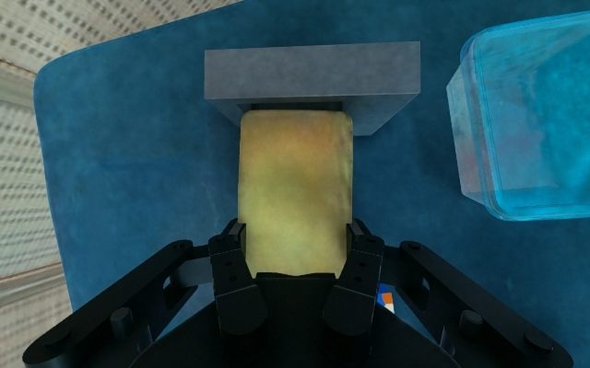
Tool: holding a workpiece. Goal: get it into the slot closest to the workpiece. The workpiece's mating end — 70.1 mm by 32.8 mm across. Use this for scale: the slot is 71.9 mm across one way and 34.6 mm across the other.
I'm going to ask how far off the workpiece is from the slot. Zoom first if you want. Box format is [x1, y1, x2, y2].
[150, 20, 450, 320]
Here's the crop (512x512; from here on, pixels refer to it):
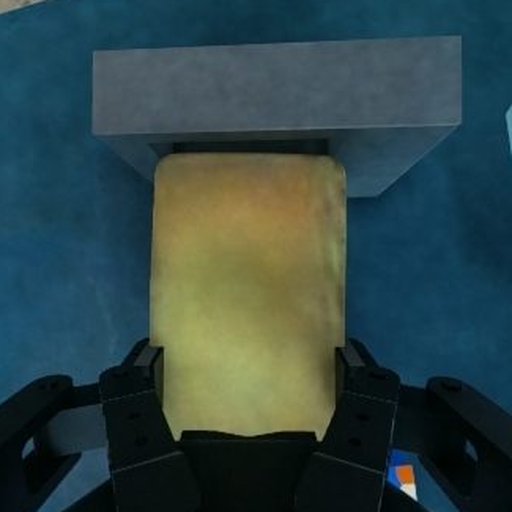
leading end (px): [248, 167]
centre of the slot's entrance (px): [246, 157]
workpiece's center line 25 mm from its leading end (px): [248, 228]
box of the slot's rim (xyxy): [145, 138, 344, 171]
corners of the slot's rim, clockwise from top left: [145, 142], [344, 138], [329, 169], [171, 171]
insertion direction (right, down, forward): [0.00, -1.00, 0.02]
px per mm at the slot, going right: 2.5
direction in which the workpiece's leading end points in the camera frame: [0.01, -1.00, 0.07]
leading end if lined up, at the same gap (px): [246, 168]
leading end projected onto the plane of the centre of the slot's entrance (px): [248, 156]

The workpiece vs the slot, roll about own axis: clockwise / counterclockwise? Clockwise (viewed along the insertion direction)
clockwise

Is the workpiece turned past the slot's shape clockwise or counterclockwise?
clockwise

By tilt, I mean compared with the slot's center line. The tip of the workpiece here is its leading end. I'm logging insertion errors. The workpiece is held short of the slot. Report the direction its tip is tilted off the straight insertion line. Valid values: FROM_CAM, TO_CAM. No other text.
FROM_CAM

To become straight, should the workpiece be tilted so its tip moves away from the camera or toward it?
It should be tilted so its tip moves toward the camera.
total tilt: 3°
